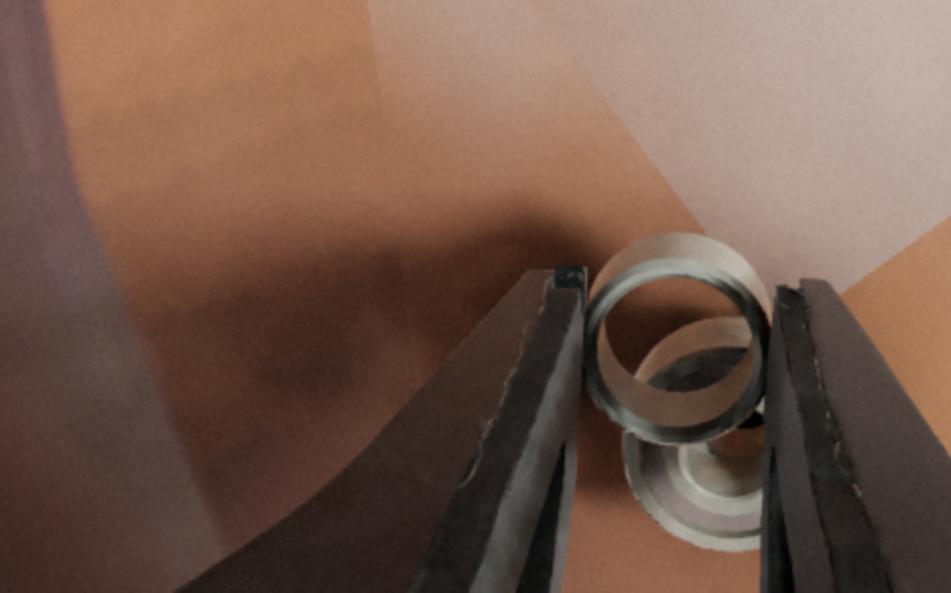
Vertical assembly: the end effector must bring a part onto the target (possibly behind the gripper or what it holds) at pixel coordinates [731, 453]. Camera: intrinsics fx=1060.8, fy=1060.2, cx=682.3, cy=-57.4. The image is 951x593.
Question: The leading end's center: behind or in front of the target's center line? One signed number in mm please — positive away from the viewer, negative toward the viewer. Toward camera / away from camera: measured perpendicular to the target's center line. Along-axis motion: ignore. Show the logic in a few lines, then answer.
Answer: Leading end at x=678, y=319, target at x=731, y=453
Gap along the axis ≈ 1.9 mm
Pushed straight on, it lands at x=679, y=309
Its miss has a component of 143.6 px toward the viewer
Scale that way ≈ 9.7 px/mm
Offset = 143.6 / 9.7 = 14.8 mm
Answer: -14.8
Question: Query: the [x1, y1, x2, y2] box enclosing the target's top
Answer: [621, 350, 840, 554]
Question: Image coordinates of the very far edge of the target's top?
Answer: x=730, y=556
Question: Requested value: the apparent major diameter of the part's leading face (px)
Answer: 186 px
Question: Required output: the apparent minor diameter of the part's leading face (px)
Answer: 175 px
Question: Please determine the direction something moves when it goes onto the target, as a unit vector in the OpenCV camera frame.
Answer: [0.02, -0.12, 0.99]
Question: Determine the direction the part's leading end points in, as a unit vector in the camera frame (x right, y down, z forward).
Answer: [0.04, -0.12, 0.99]
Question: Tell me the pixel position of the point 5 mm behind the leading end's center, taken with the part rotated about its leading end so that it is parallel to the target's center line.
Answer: x=677, y=345
